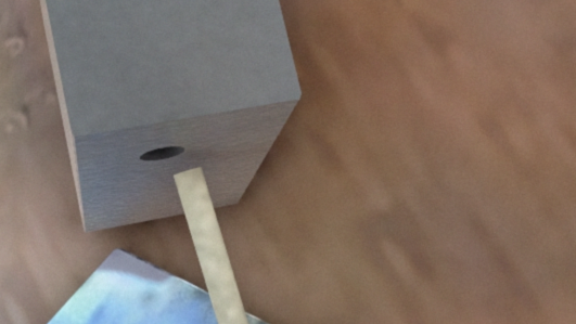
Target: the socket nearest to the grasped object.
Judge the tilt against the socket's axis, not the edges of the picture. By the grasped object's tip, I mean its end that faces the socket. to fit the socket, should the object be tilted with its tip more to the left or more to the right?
right
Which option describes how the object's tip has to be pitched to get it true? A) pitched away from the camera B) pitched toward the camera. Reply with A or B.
A
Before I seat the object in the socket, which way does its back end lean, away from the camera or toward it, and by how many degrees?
Away from the camera, by 10 degrees.
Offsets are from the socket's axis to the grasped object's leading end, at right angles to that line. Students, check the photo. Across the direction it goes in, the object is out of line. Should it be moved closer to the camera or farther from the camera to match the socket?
Closer
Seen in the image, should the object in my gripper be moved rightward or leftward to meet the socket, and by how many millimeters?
Leftward, 3.3 mm
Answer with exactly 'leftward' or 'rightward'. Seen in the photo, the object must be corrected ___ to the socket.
leftward
